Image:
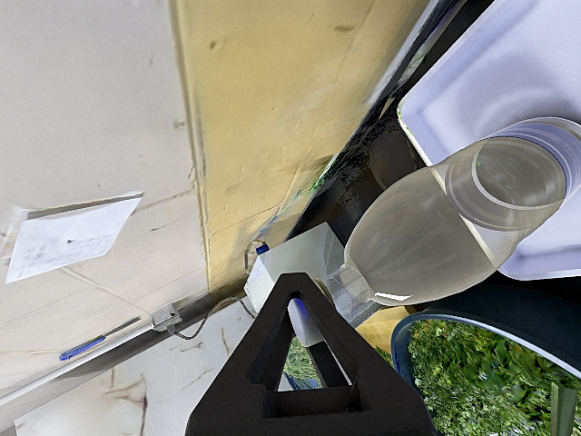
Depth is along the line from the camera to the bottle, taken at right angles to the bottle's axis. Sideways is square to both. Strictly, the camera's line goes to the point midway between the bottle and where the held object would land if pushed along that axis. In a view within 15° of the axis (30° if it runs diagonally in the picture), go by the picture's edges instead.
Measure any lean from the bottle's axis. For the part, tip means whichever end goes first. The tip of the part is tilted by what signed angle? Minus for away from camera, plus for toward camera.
+5°
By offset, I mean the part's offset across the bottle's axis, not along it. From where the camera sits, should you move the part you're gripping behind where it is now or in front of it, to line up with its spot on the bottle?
Behind
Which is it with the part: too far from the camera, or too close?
Too close to the camera, 12.2 mm.
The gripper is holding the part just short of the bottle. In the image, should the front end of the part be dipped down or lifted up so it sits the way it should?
up
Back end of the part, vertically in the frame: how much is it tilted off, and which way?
14°, up
